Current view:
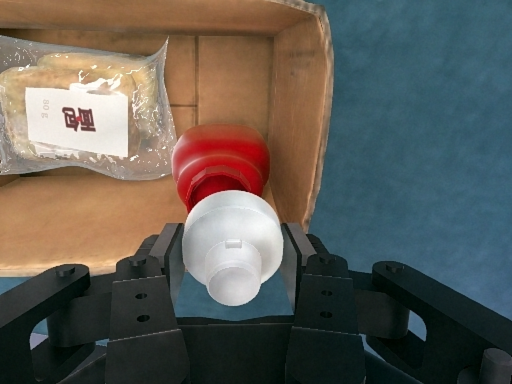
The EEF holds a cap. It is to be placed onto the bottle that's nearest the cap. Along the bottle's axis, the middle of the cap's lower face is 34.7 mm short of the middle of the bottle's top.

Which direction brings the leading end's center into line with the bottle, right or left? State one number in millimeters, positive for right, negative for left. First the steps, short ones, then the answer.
Leading end at (232, 232), bottle at (219, 204)
Gap along the axis ≈ 34.7 mm
Pushed straight on, it lands at (231, 203)
Its miss has a component of 11.9 px right
Scale that way ≈ 1.92 px/mm
Offset = 11.9 / 1.92 = 6.2 mm
Final answer: -6.2
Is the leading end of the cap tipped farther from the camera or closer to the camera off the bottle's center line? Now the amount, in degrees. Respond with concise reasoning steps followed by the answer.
If it were straight, the cap would be seen about 26° from end-on
It's seen about 33° from end-on
Its tail end leans 33 - 26 = 7° farther from the camera, so its leading end points closer to the camera
Final answer: 7° closer
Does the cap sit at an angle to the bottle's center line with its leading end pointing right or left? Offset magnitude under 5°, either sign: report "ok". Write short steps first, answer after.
Leading end at (232, 232)
30 mm back along its center line: (233, 276)
If it were straight, that would be at (234, 268)
The difference has a component of 0.6 px left
At about 2.76 px/mm, that's 0.6 / 2.76 = 0.2 mm
Its tail end leans asin(0.2 / 30) = 0° that way
Final answer: ok
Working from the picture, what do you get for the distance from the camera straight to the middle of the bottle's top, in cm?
19.6 cm
